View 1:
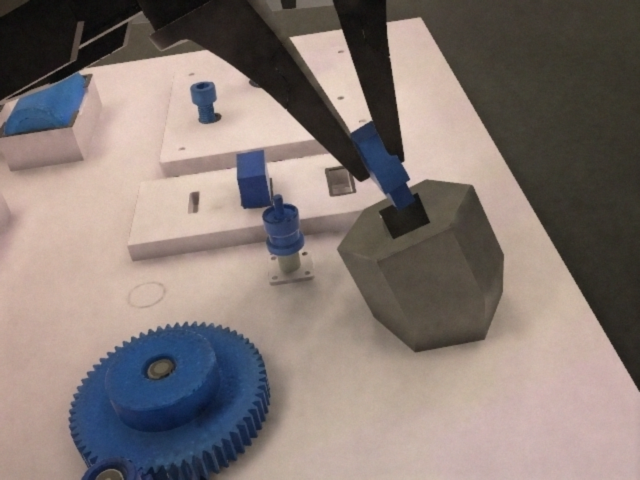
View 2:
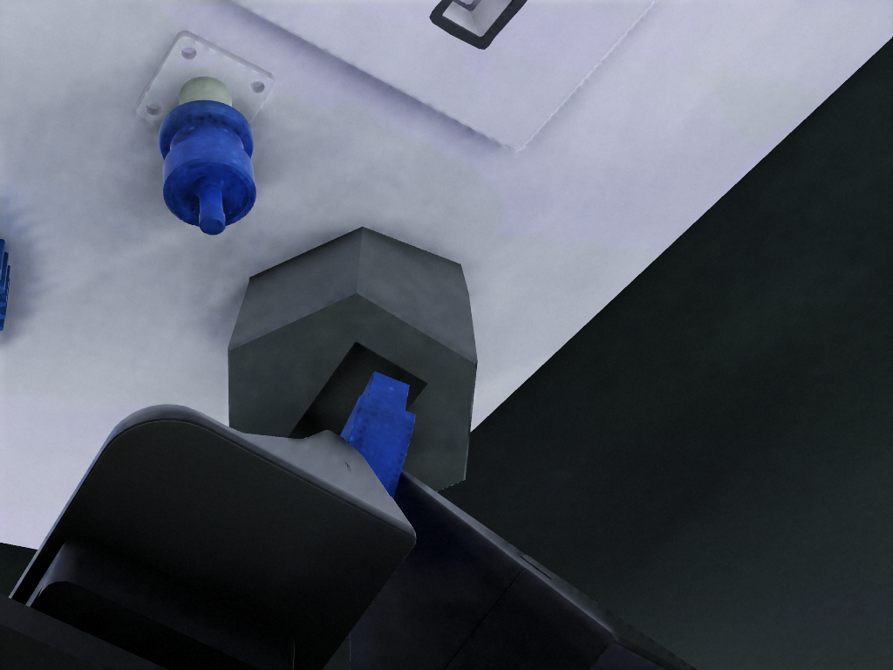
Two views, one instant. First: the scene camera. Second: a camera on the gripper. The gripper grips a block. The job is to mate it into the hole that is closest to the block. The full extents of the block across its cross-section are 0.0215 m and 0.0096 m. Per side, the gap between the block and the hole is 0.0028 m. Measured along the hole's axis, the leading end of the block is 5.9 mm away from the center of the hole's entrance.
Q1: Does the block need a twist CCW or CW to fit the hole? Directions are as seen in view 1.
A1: It needs a 10.5° twist CW.
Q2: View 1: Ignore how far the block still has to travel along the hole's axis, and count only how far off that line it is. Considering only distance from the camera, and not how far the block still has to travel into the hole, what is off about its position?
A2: It is too far from the camera
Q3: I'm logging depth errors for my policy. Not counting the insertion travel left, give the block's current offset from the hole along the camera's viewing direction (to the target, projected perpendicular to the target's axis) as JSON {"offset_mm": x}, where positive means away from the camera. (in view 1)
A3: {"offset_mm": 5.3}
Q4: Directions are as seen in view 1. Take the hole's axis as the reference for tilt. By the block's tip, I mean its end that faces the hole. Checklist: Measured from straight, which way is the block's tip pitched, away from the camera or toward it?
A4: The tip is pitched 9.5° away from the camera.
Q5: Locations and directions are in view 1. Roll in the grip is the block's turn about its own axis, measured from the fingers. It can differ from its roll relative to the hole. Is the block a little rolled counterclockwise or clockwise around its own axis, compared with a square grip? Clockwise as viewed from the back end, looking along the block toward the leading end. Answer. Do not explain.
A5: counterclockwise
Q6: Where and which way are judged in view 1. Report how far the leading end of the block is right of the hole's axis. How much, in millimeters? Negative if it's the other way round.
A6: 1.4
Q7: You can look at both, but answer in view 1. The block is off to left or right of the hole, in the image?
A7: Right
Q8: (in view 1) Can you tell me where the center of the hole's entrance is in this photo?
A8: x=403, y=216
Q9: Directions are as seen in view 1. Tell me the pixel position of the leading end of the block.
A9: x=397, y=194
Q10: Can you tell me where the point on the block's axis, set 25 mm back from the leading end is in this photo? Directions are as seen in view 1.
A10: x=366, y=135
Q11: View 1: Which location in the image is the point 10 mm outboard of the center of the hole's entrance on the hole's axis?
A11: x=390, y=191
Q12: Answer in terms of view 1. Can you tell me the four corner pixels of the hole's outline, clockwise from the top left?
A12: x=378, y=211, x=417, y=192, x=430, y=222, x=387, y=242
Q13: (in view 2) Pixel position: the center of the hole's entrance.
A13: x=350, y=417
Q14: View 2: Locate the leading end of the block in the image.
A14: x=371, y=416
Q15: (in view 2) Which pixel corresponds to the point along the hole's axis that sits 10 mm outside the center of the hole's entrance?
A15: x=348, y=448
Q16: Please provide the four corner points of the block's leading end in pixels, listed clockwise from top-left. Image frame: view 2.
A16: x=373, y=370, x=409, y=385, x=369, y=459, x=335, y=446
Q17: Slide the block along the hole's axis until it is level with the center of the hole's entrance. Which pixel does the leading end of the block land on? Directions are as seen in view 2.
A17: x=372, y=399
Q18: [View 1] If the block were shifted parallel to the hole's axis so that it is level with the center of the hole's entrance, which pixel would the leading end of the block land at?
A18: x=404, y=209
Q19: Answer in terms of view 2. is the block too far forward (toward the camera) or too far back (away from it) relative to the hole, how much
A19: too far forward, 4.1 mm
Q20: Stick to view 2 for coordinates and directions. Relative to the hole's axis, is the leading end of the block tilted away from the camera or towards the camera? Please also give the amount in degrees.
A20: towards, 8.1 degrees
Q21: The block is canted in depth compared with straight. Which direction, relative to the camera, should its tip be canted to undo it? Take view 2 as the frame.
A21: Away from the camera
